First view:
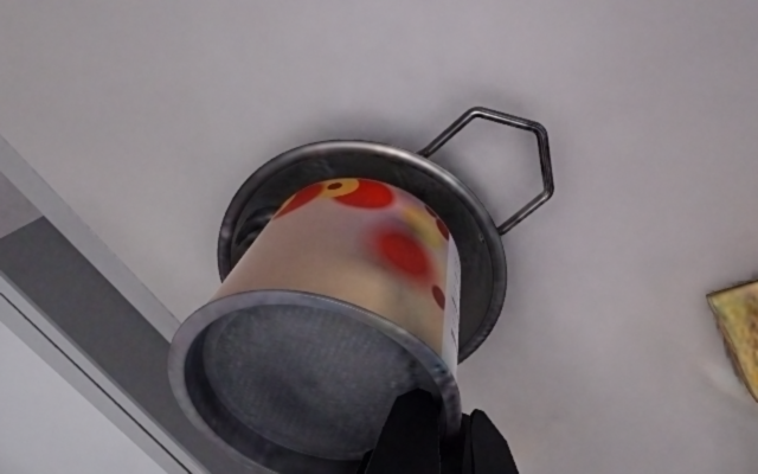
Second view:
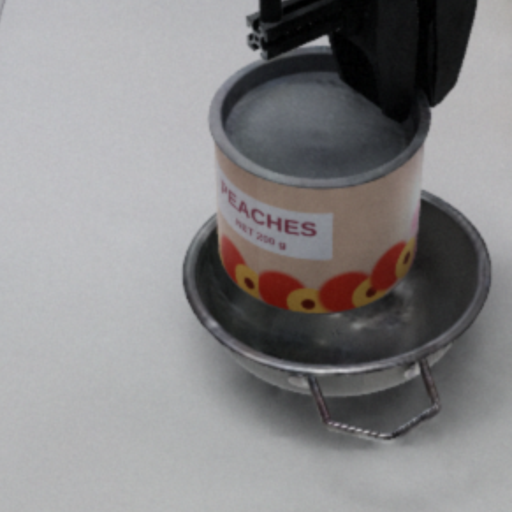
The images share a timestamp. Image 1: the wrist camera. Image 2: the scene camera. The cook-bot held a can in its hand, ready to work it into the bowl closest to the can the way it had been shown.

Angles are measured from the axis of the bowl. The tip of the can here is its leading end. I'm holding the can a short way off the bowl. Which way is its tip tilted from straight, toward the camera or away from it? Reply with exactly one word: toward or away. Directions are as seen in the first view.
toward

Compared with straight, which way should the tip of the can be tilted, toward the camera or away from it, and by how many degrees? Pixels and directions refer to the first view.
Away from the camera, 3.9°

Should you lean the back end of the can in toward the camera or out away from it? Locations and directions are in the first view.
toward

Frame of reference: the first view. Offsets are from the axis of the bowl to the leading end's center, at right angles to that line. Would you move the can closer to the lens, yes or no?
No

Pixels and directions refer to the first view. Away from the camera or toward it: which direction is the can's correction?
Away from the camera.

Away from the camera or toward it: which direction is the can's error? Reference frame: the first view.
Toward the camera.
